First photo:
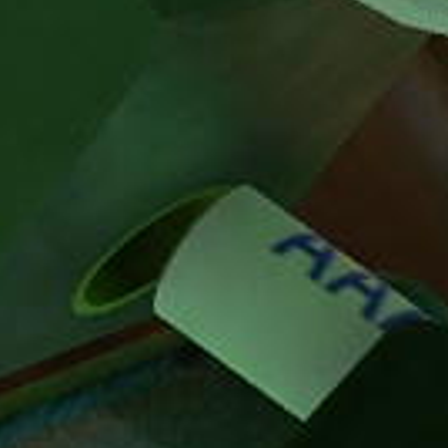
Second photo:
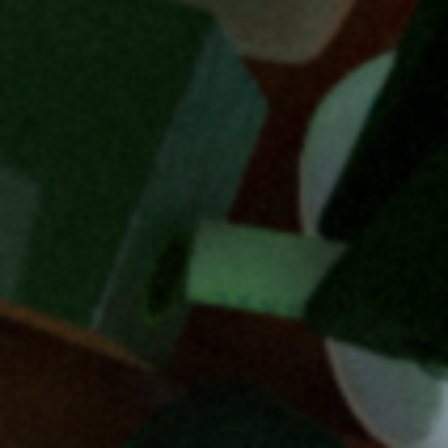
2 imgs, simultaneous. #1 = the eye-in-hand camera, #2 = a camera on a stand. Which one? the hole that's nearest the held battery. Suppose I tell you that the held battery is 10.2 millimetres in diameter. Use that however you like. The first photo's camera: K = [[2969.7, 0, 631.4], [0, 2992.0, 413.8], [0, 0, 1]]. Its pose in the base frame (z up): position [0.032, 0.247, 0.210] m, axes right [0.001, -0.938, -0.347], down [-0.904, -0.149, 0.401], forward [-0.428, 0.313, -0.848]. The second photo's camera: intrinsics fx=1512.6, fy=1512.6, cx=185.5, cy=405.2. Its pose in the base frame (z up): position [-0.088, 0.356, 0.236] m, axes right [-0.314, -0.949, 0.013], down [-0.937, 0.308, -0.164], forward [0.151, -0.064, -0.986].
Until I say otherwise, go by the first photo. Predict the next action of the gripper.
Tilt the held battery's back end 16 degrees to the left, pivoting on its leading end. Move the held battery 2.4 mm to the left and 2.1 mm further from the camera. Then slide it straight in.
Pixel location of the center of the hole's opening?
[156, 250]
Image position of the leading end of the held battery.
[197, 245]
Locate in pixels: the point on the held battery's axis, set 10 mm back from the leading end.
[318, 333]
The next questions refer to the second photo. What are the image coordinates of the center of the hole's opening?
[167, 276]
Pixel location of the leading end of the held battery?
[190, 258]
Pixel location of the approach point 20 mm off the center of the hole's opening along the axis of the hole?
[312, 327]
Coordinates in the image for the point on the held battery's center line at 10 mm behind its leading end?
[268, 271]
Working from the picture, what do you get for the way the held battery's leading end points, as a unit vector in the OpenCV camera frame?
[-0.98, -0.17, 0.06]
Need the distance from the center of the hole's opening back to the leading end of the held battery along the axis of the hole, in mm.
2.0 mm
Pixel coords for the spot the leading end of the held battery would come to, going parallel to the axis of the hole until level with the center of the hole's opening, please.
[176, 253]
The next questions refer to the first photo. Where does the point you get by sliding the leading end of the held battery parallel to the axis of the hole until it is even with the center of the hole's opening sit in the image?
[179, 221]
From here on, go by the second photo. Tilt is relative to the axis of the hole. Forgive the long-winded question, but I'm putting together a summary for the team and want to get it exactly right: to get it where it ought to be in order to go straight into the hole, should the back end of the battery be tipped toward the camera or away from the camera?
Toward
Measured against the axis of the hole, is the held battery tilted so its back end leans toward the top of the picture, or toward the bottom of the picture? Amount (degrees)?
Up, 10 degrees
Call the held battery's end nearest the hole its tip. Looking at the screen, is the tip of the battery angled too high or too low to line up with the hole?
Too low
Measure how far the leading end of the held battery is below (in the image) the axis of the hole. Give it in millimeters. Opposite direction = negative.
-3.1
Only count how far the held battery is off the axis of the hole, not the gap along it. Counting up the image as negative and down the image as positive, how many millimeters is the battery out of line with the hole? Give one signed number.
-3.1 mm
